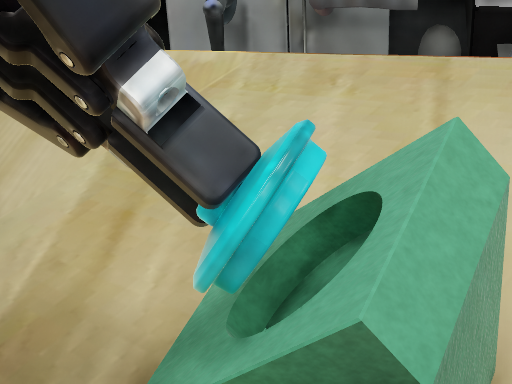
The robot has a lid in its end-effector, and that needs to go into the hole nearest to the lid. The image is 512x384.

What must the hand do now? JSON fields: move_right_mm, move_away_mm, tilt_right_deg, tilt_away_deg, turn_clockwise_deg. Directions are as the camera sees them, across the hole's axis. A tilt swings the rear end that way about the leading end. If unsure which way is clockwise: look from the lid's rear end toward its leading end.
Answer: {"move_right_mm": -2.8, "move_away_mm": 7.3, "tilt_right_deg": 13, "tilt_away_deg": -11, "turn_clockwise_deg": 0}
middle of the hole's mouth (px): [302, 262]
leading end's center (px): [280, 224]
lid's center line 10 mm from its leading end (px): [250, 204]
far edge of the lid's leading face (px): [279, 218]
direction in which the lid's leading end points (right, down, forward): [0.83, 0.56, 0.01]
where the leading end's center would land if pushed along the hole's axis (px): [314, 261]
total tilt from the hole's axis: 17 deg
